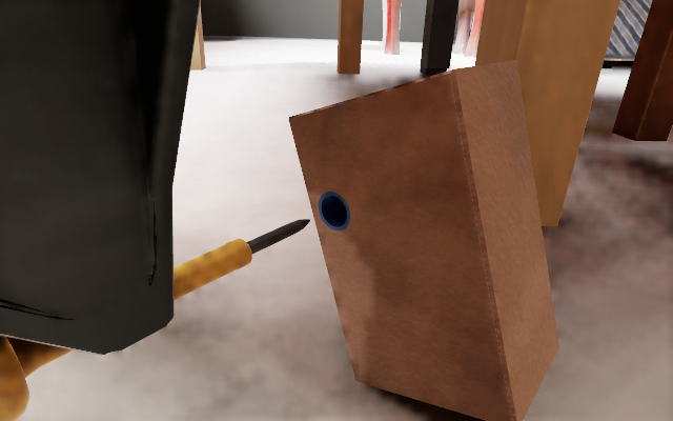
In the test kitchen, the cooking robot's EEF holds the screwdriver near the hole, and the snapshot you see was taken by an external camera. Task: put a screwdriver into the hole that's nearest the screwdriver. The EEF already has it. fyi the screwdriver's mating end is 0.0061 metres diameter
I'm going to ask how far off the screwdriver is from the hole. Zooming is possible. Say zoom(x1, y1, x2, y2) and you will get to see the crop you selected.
zoom(190, 150, 390, 350)
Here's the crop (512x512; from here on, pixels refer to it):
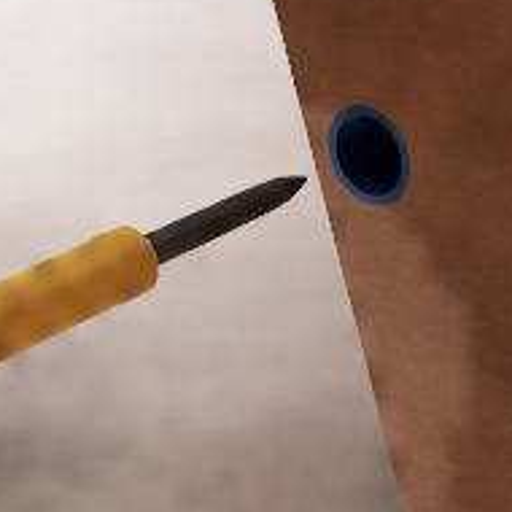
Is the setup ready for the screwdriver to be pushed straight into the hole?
Yes. It's lined up and straight, so slide it straight in.
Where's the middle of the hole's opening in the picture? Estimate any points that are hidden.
(367, 155)
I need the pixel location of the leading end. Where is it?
(304, 178)
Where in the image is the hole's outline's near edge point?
(396, 142)
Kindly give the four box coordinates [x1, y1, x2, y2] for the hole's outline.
[335, 114, 401, 196]
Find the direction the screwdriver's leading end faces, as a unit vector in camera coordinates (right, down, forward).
[0.64, -0.30, 0.71]
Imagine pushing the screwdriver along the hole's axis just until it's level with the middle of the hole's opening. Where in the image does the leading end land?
(367, 149)
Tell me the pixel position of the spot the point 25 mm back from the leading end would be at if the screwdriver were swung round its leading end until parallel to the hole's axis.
(96, 276)
